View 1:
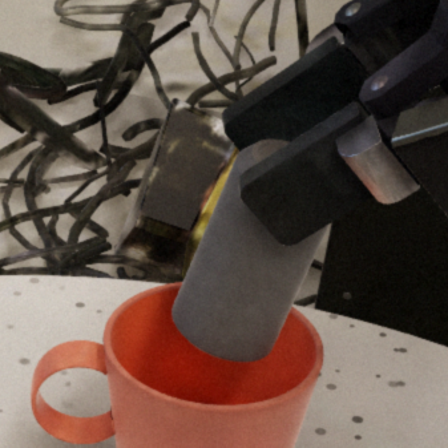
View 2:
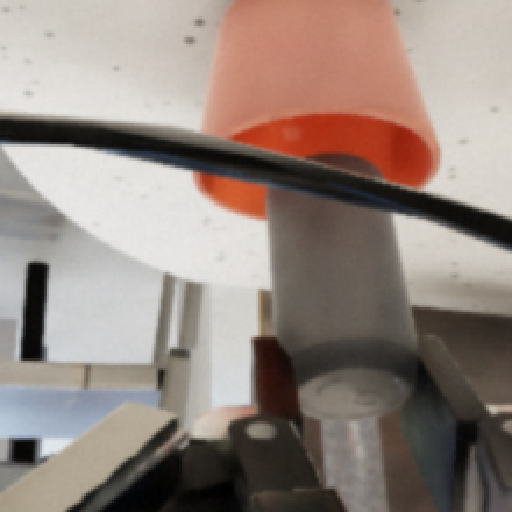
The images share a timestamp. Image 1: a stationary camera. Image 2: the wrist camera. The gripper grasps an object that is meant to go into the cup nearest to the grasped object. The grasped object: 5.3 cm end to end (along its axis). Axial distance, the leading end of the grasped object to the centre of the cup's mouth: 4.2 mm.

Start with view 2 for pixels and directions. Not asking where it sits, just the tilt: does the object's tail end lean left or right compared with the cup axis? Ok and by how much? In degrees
3° right
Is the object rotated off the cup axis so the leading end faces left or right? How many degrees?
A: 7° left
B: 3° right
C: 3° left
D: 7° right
C
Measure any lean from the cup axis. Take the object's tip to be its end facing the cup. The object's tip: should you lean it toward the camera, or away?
toward
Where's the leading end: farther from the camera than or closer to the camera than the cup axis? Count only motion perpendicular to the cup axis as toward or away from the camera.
Closer
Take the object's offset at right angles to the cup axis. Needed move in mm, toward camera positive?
-0.8 mm
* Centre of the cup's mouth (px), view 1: [213, 341]
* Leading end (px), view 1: [219, 333]
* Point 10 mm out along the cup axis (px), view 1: [216, 310]
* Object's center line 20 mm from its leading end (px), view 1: [247, 271]
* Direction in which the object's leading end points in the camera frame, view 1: [-0.33, 0.81, 0.48]
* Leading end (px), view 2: [325, 189]
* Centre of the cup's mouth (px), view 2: [314, 175]
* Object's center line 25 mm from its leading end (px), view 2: [336, 277]
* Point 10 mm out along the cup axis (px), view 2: [317, 214]
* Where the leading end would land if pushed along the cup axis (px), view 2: [324, 173]
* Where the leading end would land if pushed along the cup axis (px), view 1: [218, 346]
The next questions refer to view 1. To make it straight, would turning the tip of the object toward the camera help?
No
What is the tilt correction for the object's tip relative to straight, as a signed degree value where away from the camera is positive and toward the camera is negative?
+2°
